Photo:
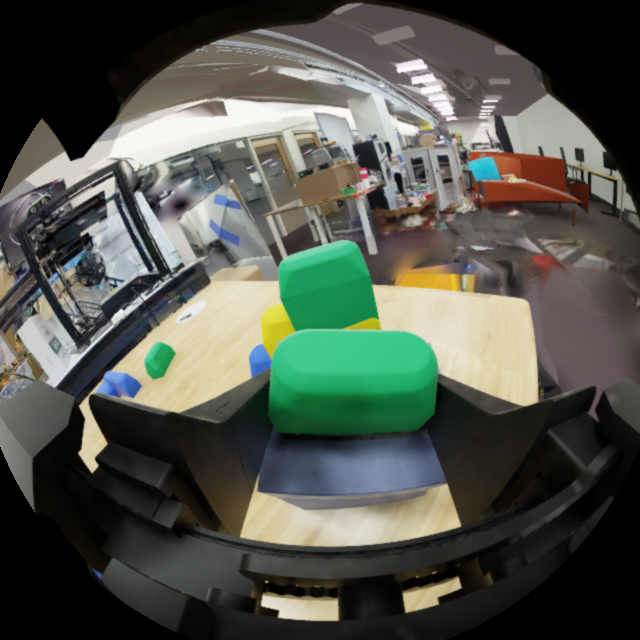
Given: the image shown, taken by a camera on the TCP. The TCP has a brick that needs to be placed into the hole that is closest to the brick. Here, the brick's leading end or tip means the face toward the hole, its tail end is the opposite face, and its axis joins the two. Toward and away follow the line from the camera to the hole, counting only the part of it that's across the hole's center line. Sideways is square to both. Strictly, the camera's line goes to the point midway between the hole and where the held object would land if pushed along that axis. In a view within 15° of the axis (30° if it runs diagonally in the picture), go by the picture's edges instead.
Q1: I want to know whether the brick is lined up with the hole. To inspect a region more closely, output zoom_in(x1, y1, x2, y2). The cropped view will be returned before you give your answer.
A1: zoom_in(120, 260, 450, 590)
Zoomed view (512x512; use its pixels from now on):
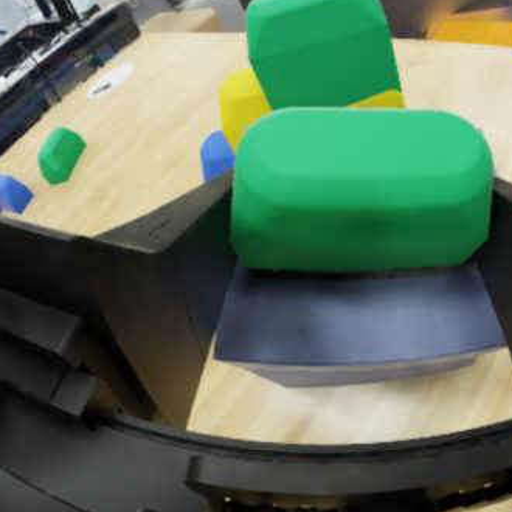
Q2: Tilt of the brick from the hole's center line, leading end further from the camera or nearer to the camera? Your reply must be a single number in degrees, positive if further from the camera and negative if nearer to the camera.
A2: +1.3
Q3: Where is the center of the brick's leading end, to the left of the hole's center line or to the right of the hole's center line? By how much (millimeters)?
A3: 7 mm left
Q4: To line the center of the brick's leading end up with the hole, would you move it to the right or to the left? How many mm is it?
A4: 7 mm right
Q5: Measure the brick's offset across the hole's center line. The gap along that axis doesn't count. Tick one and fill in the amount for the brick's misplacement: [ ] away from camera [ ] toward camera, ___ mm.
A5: Toward camera, 4 mm
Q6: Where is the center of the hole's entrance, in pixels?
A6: (379, 222)
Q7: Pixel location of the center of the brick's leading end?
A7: (354, 220)
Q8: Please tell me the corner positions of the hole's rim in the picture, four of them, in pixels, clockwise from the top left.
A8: (277, 177), (464, 175), (484, 261), (270, 271)
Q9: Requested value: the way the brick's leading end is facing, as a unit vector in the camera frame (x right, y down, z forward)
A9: [0.01, 0.70, 0.72]
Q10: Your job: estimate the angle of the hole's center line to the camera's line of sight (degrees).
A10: 27.1
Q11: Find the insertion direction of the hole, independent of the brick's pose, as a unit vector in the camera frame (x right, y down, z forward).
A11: [-0.01, 0.71, 0.70]
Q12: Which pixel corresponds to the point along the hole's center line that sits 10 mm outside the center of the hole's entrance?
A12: (384, 207)
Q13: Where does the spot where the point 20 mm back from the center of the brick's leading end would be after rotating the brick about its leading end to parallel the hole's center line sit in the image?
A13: (362, 186)
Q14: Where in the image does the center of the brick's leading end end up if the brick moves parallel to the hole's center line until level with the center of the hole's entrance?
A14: (353, 225)
